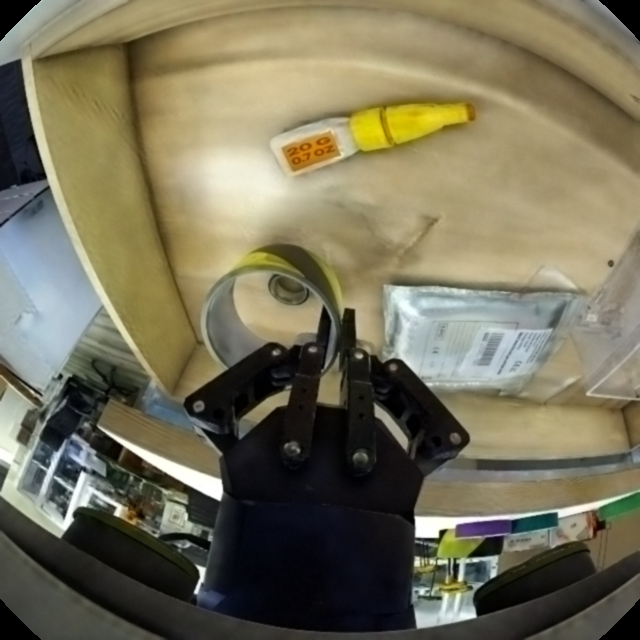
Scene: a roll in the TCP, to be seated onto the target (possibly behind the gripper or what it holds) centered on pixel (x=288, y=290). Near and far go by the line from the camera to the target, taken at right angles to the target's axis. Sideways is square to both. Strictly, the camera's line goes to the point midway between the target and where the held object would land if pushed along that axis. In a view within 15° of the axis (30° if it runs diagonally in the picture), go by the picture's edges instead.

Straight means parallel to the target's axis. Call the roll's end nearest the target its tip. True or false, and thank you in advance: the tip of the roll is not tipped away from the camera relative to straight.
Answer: False
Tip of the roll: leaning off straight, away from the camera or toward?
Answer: Away
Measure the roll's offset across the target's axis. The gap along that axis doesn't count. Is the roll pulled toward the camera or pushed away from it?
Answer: pulled
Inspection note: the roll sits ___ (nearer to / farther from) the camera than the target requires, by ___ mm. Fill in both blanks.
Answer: Nearer to, 7.4 mm
